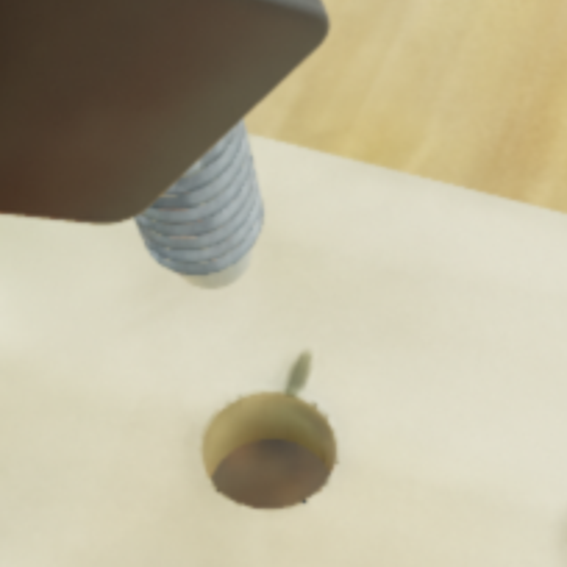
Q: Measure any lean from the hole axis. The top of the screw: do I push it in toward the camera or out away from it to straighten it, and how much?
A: Out away from the camera, 12.4 degrees
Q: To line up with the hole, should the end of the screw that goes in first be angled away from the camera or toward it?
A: toward
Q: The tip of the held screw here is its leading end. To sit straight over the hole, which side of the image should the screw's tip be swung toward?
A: Left
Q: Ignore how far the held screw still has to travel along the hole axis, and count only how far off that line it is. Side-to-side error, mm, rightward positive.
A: -4.4 mm
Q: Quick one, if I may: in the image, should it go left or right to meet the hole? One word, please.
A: right
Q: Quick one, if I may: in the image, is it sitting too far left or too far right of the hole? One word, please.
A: left
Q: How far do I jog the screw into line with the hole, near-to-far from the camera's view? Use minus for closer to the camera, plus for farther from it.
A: -4.0 mm
